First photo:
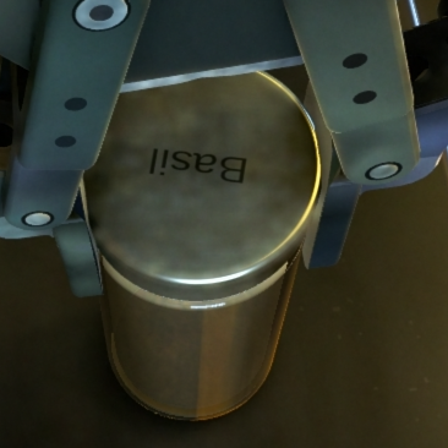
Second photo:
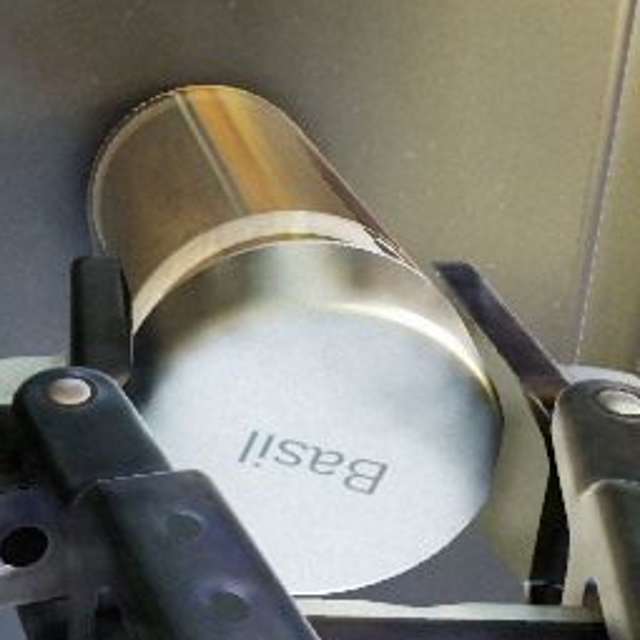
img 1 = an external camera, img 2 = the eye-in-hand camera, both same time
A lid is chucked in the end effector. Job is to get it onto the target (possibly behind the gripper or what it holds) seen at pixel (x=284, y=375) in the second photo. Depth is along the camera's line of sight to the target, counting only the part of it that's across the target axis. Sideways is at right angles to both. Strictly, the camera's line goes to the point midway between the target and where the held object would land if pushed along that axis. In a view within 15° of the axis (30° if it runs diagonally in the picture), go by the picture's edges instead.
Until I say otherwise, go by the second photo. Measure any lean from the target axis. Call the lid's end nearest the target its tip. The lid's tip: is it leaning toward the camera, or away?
toward

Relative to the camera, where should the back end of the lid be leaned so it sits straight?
Toward the camera

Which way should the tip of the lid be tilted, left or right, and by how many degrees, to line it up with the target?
Left, 6 degrees

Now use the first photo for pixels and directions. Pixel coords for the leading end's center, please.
(196, 193)

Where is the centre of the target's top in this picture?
(195, 205)

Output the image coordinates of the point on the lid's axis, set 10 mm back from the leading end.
(197, 173)

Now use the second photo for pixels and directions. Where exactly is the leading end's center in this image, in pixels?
(293, 388)

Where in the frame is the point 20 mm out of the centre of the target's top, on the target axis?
(321, 456)

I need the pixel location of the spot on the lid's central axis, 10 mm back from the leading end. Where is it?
(307, 440)

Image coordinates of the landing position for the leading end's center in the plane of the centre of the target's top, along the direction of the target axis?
(286, 373)

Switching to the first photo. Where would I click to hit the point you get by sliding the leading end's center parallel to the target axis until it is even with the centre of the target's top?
(196, 204)

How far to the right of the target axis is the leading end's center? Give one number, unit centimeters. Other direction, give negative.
0.0
